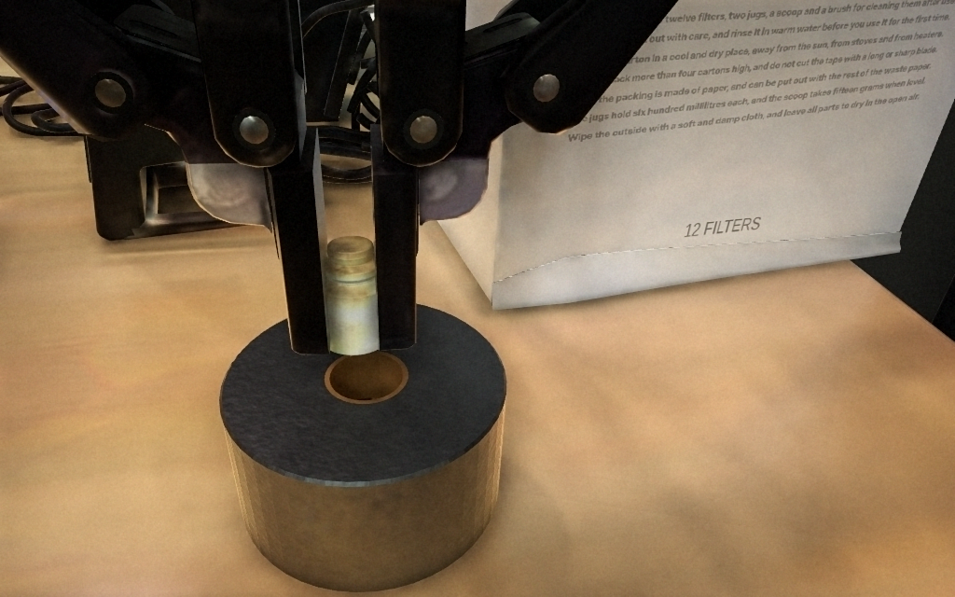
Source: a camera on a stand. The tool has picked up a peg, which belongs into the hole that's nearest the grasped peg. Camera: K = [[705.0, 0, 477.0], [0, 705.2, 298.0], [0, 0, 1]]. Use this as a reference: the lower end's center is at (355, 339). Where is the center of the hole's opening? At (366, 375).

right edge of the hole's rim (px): (403, 372)
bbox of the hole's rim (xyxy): [329, 353, 403, 400]
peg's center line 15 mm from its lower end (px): (351, 271)
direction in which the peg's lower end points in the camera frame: [-0.03, 0.89, 0.46]
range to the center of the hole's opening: 14.5 cm
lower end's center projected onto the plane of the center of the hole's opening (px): (357, 365)
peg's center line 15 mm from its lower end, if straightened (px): (351, 275)
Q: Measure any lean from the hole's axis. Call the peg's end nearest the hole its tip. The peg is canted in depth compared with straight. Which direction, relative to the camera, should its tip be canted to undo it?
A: Away from the camera
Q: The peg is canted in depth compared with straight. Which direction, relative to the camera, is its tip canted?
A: Toward the camera
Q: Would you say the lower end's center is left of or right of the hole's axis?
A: left
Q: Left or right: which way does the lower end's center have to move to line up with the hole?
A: right
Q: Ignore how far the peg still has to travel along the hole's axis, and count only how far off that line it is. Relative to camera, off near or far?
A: Far
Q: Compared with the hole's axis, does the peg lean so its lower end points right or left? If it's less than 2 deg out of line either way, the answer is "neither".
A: neither
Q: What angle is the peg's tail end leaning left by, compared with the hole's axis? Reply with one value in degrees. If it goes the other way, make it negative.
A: 0
